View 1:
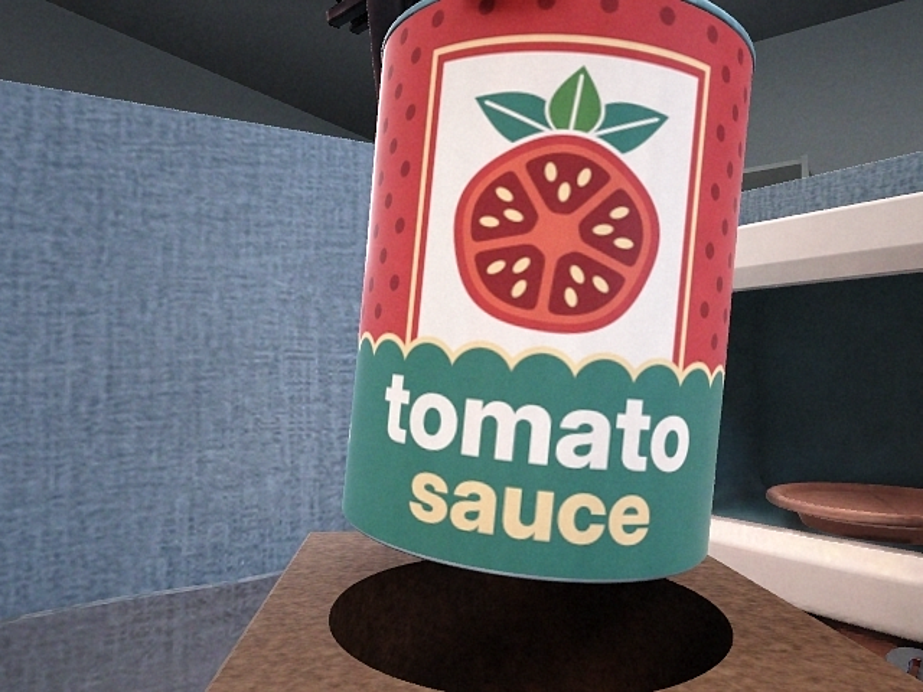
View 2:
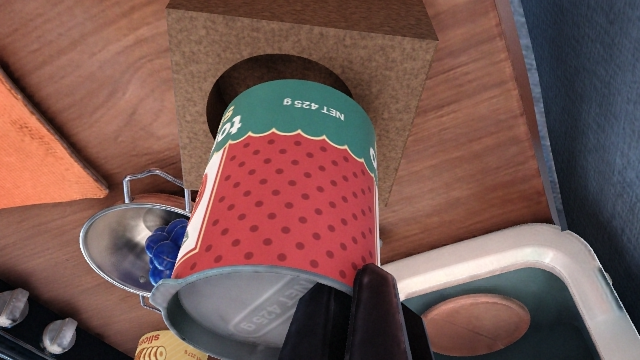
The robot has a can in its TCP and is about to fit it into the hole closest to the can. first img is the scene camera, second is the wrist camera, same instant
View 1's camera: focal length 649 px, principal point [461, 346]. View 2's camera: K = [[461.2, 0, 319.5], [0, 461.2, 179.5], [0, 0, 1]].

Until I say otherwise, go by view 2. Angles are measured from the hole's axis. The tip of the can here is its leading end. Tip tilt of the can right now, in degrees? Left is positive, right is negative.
-2.7°

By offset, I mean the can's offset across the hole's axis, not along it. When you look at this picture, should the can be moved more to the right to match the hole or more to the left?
left

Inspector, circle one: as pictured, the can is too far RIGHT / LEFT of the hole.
Right

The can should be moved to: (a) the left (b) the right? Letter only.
a

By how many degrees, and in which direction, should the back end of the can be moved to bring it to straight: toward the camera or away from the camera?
4.9°, toward the camera

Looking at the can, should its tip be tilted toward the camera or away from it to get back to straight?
away

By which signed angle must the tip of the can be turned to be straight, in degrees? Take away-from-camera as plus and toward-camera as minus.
+4.9°
